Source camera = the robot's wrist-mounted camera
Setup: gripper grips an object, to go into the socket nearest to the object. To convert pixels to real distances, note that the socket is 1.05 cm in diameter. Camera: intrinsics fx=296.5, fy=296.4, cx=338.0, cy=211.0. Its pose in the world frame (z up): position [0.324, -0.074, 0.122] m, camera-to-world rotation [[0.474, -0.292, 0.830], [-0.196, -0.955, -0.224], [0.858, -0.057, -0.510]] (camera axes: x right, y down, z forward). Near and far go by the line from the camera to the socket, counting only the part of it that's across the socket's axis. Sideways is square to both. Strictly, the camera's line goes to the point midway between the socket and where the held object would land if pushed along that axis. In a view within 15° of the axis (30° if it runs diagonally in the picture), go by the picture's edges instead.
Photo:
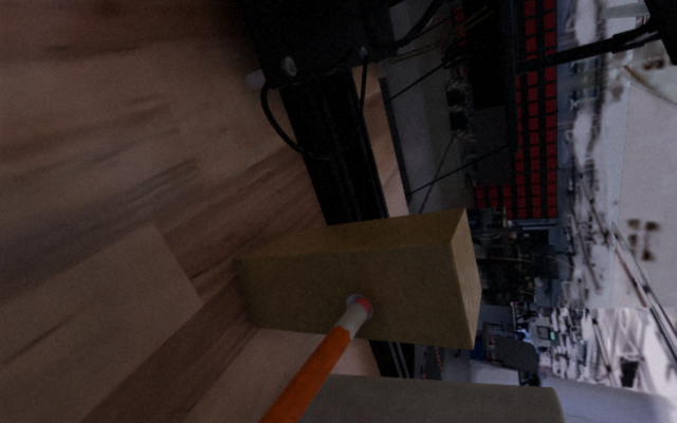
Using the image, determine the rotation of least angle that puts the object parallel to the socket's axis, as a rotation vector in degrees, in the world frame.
[0, -2, 2]
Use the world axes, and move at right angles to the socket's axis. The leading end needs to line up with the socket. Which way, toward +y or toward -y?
-y
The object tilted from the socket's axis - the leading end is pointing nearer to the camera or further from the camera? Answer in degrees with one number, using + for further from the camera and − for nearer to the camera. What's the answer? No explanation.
3
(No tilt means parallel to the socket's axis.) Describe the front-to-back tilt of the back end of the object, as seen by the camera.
Leaning toward the camera
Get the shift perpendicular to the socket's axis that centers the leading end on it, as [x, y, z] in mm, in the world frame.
[0.0, -4.4, -4.5]
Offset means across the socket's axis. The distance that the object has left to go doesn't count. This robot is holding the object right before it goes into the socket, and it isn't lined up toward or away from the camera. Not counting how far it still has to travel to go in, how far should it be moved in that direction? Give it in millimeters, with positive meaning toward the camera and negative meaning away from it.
-6.2 mm
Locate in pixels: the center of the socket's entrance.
[359, 307]
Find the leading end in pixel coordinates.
[363, 303]
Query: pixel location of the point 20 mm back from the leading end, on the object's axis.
[339, 337]
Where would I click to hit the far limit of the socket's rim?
[353, 315]
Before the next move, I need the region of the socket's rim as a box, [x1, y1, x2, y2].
[347, 295, 371, 319]
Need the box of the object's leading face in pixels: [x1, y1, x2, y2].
[356, 296, 371, 311]
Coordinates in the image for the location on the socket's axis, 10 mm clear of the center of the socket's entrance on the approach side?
[347, 323]
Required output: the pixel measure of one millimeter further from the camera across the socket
1.9
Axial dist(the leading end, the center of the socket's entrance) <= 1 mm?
no
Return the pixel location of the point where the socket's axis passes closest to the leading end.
[355, 312]
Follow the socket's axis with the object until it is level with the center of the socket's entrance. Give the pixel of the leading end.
[367, 298]
